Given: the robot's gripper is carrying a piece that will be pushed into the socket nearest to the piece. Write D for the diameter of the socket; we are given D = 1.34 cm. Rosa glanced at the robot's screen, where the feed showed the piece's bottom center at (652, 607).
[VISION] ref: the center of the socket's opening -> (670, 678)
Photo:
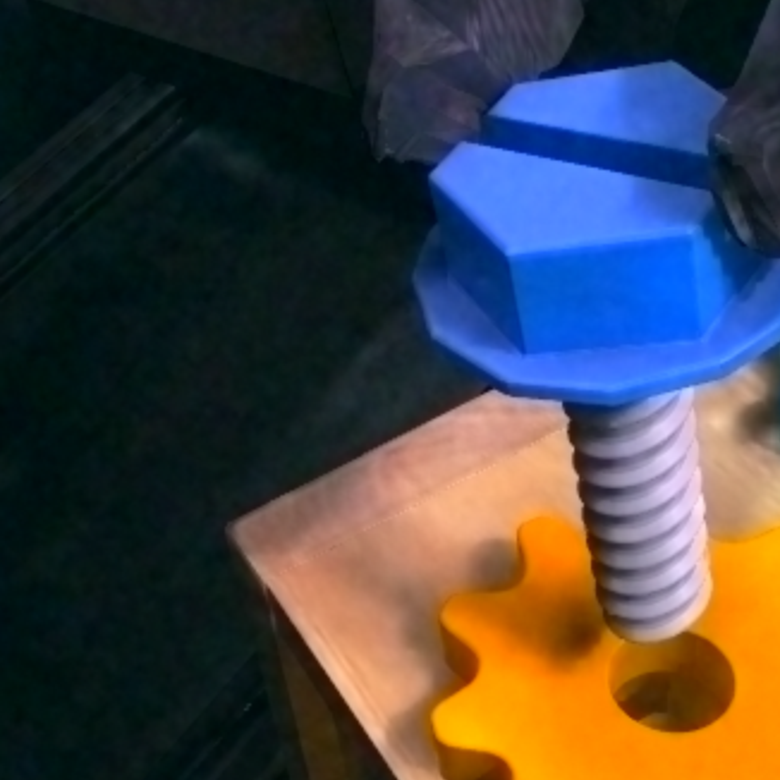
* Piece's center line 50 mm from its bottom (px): (602, 245)

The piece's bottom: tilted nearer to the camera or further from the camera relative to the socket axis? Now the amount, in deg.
Nearer, 2.8°

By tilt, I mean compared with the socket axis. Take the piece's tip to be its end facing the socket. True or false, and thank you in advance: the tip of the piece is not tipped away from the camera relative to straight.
True
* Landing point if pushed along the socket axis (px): (649, 671)
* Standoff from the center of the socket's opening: 12 mm

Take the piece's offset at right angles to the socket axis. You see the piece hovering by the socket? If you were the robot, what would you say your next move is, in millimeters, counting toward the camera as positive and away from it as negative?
+1 mm
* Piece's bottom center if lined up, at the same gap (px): (674, 615)
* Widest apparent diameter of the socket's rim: 127 px
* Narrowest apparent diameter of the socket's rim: 103 px
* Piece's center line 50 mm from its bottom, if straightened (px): (669, 262)
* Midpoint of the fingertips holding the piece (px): (538, 180)
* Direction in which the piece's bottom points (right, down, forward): [0.29, 0.71, 0.64]

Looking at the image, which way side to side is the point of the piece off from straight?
Right
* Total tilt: 7.0°
